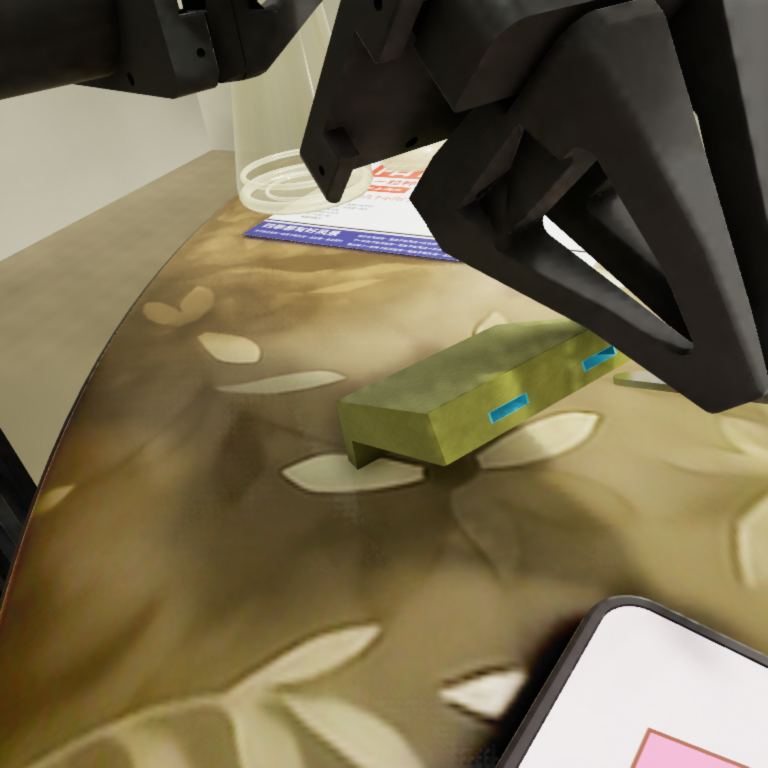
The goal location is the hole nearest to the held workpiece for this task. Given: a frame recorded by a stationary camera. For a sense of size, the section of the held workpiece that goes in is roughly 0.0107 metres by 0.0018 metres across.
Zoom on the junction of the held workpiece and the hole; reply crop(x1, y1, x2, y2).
crop(560, 330, 690, 460)
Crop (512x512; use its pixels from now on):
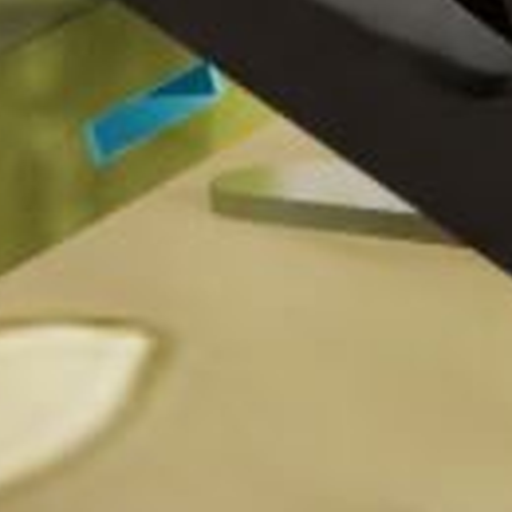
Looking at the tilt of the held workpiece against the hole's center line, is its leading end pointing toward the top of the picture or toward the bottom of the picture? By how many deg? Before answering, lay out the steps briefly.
Leading end at [230, 184]
10 mm back along its center line: [356, 197]
If it were straight, that would be at [353, 187]
The difference has a component of 10.7 px toward the bottom of the picture
At about 15.7 px/mm, that's 10.7 / 15.7 = 0.7 mm
Its rear end leans asin(0.7 / 10) = 4° that way, so its leading end points toward the top of the picture
=> 4° up
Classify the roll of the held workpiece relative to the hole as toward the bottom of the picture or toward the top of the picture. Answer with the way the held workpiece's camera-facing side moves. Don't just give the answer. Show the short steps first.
Across its leading end, its midline runs from [229, 171] to [230, 197]
Matched to the hole, that would run from [227, 172] to [232, 196]
So it's rolled about 12° toward the top of the picture
=> up
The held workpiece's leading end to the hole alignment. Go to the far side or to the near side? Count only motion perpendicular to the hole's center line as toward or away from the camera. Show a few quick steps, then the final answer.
Leading end at [230, 184], hole at [155, 109]
Gap along the axis ≈ 5.2 mm
Pushed straight in, it lands at [170, 182]
Its miss has a component of 16.8 px to the far side
Scale that way ≈ 10.71 px/mm
Offset = 16.8 / 10.71 = 1.6 mm
=> near side
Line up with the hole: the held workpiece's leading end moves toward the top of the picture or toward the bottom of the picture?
up
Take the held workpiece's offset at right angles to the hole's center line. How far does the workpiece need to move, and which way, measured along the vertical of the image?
5.1 mm toward the top
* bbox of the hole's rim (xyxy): [91, 60, 217, 160]
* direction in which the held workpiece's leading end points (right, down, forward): [-0.47, -0.10, 0.88]
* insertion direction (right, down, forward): [-0.45, -0.03, 0.89]
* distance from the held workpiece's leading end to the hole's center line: 5.3 mm
